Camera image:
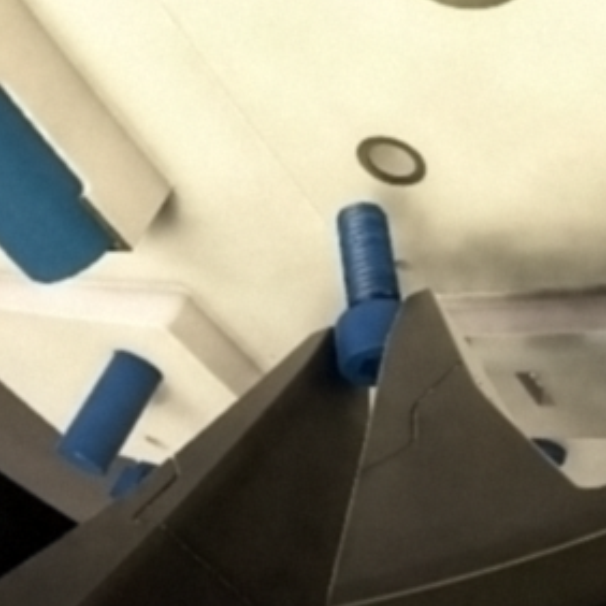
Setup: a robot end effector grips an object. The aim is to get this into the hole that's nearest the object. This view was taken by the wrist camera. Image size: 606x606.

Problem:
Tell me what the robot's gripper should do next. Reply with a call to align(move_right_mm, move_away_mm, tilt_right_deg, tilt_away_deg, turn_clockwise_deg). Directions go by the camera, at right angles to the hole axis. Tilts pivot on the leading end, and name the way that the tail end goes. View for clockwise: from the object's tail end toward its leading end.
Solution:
align(0.7, 0.3, -25, 10, 0)

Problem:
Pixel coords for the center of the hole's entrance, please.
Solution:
[391, 161]

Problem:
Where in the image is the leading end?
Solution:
[361, 217]

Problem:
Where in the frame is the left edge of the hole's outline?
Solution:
[367, 151]

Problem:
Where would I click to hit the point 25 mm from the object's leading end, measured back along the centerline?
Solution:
[381, 348]

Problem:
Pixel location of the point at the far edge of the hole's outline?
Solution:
[384, 175]

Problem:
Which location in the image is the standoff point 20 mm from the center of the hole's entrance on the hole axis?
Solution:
[350, 252]

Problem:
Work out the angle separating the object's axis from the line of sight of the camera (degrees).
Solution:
51.5°

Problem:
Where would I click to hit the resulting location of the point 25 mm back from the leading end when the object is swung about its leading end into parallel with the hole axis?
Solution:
[302, 344]

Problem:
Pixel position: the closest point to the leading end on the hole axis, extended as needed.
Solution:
[364, 220]

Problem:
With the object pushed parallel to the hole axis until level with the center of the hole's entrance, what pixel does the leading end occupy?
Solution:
[387, 159]
